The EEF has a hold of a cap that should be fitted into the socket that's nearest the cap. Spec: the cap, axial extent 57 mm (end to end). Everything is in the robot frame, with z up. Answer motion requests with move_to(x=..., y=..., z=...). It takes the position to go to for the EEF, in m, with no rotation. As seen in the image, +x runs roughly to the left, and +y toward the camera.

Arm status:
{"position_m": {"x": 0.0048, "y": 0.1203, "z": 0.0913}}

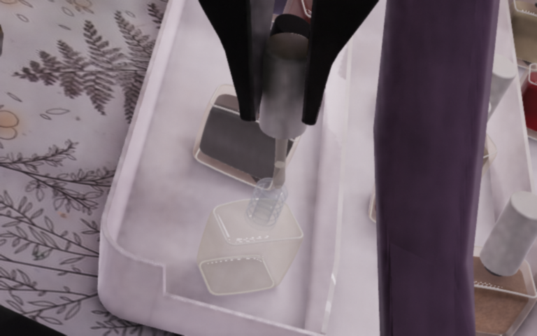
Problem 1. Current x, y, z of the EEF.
{"x": 0.0048, "y": 0.1203, "z": 0.0913}

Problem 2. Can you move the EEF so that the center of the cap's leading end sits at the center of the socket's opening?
move_to(x=0.0063, y=0.1199, z=0.0896)
